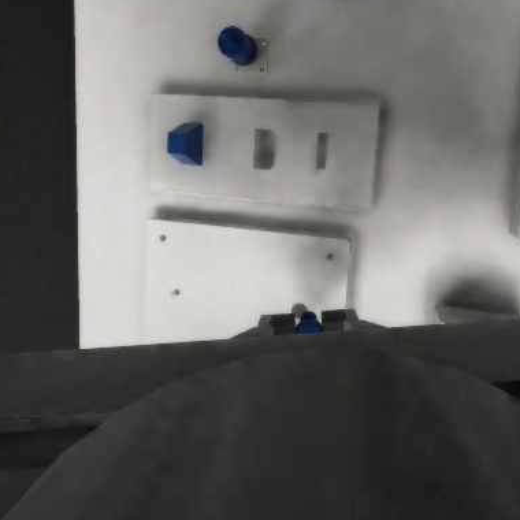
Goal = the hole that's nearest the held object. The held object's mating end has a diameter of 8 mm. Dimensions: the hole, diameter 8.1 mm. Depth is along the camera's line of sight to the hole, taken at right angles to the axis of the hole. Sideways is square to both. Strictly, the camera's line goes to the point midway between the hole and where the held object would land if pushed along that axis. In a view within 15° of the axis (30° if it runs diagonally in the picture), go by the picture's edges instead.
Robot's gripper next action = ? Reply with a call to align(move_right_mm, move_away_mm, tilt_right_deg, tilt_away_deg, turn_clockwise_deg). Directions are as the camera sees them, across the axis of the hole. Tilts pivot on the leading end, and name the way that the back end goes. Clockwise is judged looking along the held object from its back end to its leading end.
align(-5.9, 3.2, -7, 12, 0)
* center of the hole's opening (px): (299, 311)
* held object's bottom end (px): (308, 318)
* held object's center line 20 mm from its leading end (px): (309, 332)
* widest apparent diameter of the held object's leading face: 17 px
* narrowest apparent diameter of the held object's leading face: 16 px
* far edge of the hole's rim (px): (295, 317)
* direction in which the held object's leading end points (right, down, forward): [-0.03, 0.01, 1.00]
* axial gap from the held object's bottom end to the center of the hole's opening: 0.0091 m
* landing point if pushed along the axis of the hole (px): (312, 311)
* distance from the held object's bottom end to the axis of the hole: 0.0067 m
